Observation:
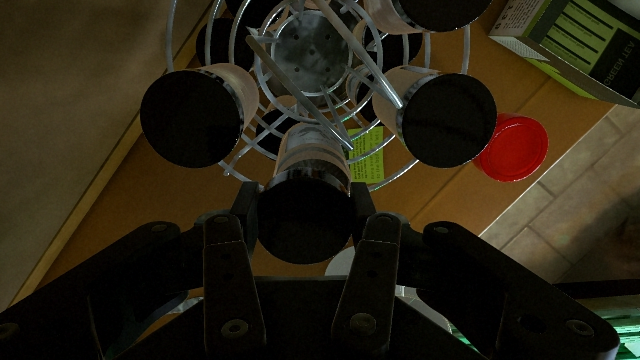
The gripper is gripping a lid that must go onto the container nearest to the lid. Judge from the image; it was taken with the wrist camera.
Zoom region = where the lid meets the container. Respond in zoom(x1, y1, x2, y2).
zoom(210, 120, 400, 310)
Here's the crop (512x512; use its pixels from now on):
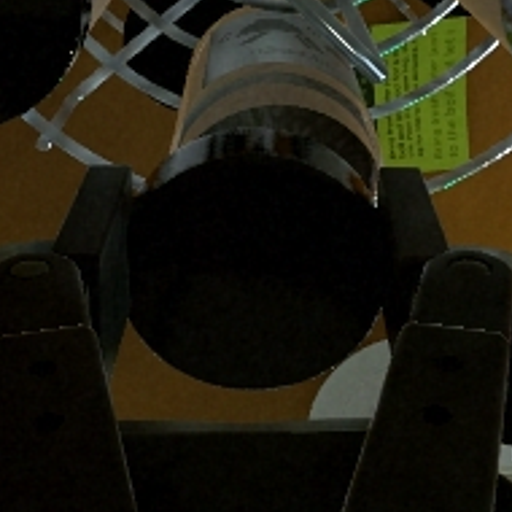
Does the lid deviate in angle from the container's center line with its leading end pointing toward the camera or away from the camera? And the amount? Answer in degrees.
Toward, 3.9°
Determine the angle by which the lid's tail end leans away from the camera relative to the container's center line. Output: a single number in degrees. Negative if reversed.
3.9
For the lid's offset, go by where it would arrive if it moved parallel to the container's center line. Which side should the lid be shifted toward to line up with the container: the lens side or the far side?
the lens side
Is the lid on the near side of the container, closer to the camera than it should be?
No
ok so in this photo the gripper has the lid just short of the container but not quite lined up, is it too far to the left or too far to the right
too far to the left
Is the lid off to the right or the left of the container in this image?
The left
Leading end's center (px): (254,245)
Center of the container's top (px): (276,181)
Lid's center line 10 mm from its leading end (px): (253,273)
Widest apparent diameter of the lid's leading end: 255 px
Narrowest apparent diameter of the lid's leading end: 224 px
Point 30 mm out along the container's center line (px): (280,245)
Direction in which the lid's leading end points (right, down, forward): [-0.03, -0.40, 0.91]
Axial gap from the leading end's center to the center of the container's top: 23.7 mm
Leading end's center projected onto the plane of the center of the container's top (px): (253,194)
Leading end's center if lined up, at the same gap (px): (279,229)
